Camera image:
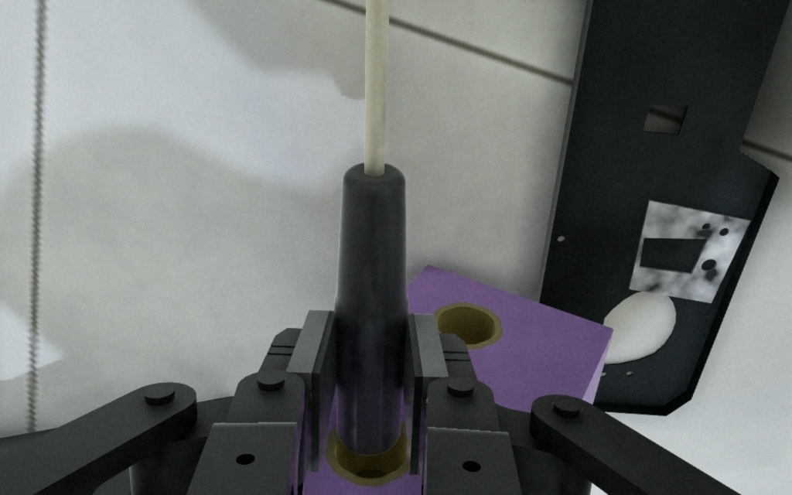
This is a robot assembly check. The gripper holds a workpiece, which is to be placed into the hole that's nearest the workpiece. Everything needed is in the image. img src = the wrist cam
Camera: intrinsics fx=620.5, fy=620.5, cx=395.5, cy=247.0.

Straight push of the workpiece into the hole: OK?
No. Shift the workpiece 3.2 mm closer to the camera. Then guide it straight in.
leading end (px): (368, 435)
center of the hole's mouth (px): (371, 446)
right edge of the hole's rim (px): (408, 446)
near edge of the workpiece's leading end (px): (368, 459)
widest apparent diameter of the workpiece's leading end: 58 px
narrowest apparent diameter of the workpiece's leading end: 46 px
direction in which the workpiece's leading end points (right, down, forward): [-0.04, 0.84, 0.54]
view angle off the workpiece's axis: 40°
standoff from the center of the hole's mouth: 0.8 mm
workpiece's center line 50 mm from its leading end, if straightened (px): (370, 292)
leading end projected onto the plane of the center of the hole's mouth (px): (368, 437)
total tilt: 1°
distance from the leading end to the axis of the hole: 3.3 mm
